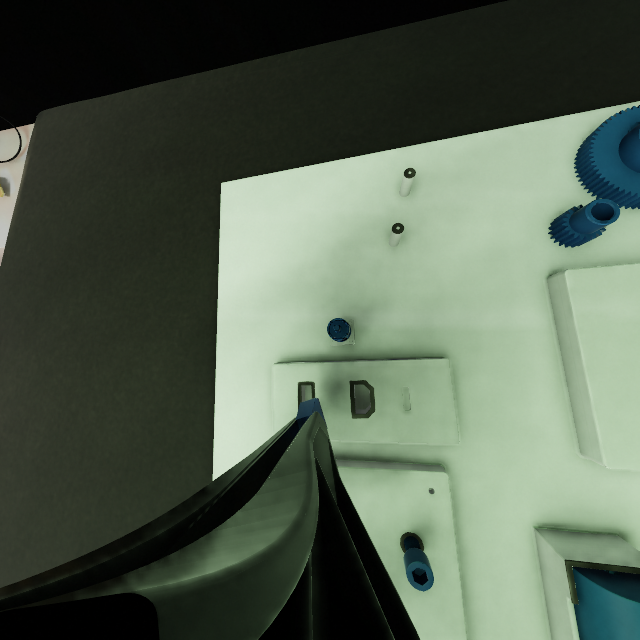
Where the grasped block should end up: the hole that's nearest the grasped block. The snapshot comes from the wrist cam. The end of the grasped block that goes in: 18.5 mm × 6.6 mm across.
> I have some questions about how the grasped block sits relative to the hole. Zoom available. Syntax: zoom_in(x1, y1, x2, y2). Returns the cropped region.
zoom_in(260, 360, 360, 460)
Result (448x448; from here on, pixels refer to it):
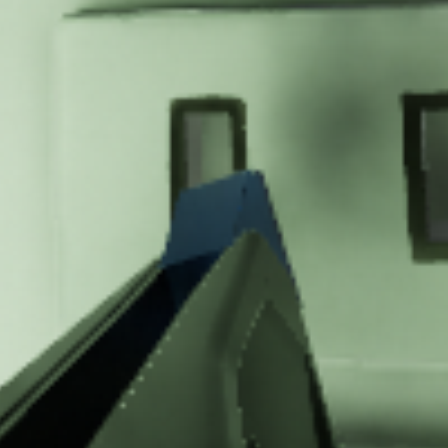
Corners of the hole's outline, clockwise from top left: (183, 113), (231, 113), (235, 247), (186, 247)
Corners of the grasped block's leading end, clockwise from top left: (217, 183), (261, 169), (303, 308), (258, 321)
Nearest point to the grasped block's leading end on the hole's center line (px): (188, 198)
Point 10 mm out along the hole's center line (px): (191, 195)
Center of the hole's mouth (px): (208, 179)
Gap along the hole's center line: 12 mm
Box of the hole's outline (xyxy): [183, 113, 235, 247]
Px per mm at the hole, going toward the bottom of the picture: 6.9
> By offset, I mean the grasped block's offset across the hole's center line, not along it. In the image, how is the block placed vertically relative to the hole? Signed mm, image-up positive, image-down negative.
-6 mm
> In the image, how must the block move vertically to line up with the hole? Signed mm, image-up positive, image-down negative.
+6 mm
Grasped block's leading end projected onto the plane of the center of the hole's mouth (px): (275, 221)
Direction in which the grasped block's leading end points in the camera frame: [0.22, 0.17, 0.96]
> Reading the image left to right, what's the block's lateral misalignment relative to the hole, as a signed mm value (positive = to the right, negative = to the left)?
+10 mm
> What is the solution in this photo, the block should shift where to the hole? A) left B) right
A
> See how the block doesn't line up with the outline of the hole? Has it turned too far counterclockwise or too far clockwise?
counterclockwise
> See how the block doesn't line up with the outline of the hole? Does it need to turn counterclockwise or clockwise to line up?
clockwise
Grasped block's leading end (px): (260, 244)
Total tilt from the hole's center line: 2.8 deg
